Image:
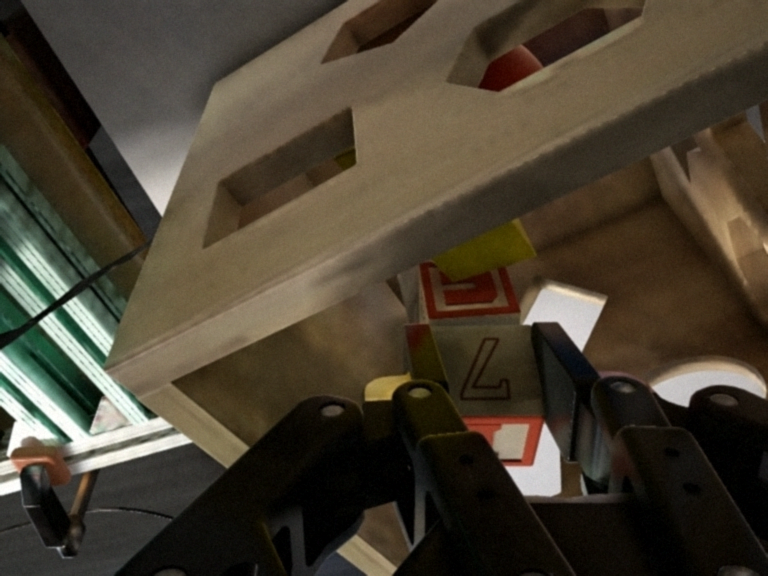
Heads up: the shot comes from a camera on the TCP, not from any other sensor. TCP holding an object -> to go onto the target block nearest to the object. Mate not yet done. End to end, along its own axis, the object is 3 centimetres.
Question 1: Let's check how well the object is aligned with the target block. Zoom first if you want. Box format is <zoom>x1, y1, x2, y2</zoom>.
<zoom>330, 190, 630, 490</zoom>
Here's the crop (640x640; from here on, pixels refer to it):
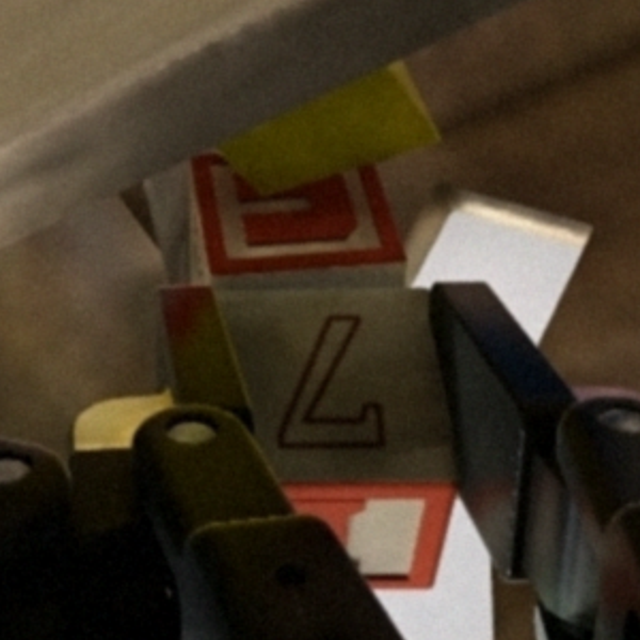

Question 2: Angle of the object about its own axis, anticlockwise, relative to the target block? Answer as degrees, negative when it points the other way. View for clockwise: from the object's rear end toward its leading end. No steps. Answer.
2

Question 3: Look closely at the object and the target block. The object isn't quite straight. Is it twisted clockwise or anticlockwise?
anticlockwise

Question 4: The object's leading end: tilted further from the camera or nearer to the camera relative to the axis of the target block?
nearer

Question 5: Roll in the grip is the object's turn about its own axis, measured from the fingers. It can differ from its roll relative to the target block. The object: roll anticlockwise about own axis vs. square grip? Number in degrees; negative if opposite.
5

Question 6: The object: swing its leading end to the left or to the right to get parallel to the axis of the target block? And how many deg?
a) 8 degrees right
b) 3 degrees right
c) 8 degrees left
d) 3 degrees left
c

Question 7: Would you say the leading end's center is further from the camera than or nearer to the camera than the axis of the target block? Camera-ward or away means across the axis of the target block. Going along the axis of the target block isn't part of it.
nearer

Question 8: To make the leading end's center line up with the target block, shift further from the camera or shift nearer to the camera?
further

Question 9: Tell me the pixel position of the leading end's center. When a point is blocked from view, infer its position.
x=315, y=348

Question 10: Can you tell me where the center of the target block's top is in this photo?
x=305, y=339

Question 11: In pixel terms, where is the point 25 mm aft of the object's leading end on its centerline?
x=326, y=506

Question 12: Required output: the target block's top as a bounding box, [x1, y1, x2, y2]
[208, 259, 411, 412]

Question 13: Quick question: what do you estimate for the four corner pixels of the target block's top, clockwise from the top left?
x=208, y=274, x=411, y=259, x=393, y=398, x=208, y=412

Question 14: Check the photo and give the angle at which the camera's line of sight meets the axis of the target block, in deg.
46 degrees

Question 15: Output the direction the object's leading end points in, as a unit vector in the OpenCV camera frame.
[0.04, -0.76, 0.65]

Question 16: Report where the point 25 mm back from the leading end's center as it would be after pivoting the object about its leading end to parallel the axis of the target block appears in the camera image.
x=348, y=486

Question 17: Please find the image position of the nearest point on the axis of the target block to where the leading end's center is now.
x=318, y=394

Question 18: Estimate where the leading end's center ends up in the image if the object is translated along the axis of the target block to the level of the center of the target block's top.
x=301, y=293
